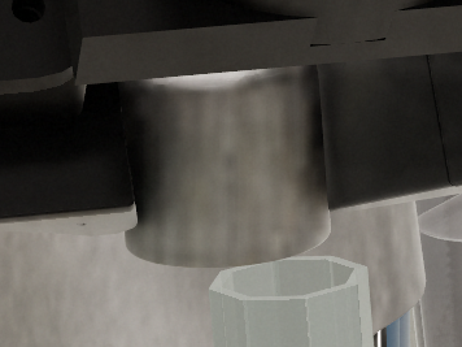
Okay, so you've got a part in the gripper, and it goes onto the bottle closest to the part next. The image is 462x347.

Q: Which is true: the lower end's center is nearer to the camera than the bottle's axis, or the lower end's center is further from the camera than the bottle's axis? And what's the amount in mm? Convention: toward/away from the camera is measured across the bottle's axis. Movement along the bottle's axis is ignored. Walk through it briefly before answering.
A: Lower end at (228, 239), bottle at (288, 277)
Gap along the axis ≈ 4.2 mm
Pushed straight on, it lands at (231, 274)
Its miss has a component of 7.9 px further from the camera
Scale that way ≈ 2.48 px/mm
Offset = 7.9 / 2.48 = 3.2 mm
Final answer: Further, 3.2 mm

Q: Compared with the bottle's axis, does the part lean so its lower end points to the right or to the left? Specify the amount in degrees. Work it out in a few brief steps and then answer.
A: Lower end at (228, 239)
10 mm back along its center line: (222, 152)
If it were straight, that would be at (220, 152)
The difference has a component of 1.3 px to the right
At about 9.02 px/mm, that's 1.3 / 9.02 = 0.1 mm
Its top leans asin(0.1 / 10) = 1° that way, so its lower end points to the left
Final answer: Left, 1°

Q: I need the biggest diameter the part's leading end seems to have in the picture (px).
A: 205 px

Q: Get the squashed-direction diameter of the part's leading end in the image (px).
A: 58 px
